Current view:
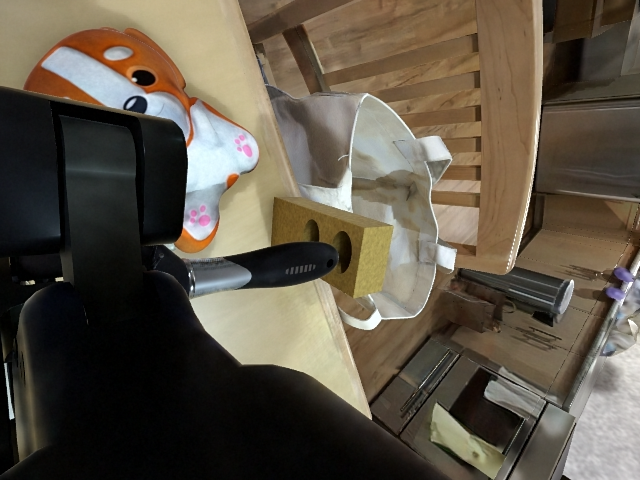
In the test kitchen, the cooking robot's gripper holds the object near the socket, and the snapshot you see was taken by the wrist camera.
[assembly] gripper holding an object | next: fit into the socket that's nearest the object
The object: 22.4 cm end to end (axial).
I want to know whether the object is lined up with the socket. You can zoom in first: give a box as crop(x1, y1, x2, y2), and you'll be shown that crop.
crop(170, 180, 390, 400)
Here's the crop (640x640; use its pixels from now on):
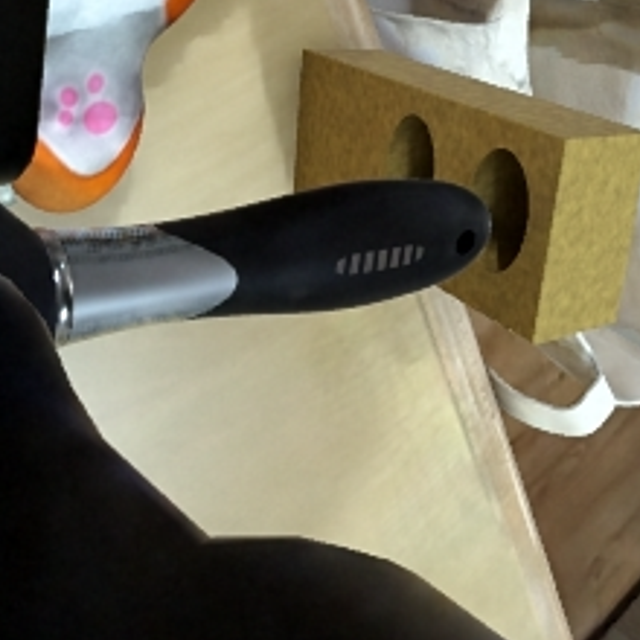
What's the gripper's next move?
Shift the object 3.3 mm up in the image and 2.1 mm away from the camera. Then guide it straight in.
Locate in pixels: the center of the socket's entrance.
[496, 211]
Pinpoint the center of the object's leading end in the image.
[486, 225]
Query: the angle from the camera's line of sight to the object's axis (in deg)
46°
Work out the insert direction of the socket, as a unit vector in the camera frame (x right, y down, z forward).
[0.77, -0.08, 0.63]
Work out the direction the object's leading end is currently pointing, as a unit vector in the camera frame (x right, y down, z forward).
[0.75, -0.08, 0.65]
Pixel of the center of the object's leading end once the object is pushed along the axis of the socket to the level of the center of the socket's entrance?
[504, 223]
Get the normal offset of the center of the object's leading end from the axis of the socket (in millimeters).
3.9 mm
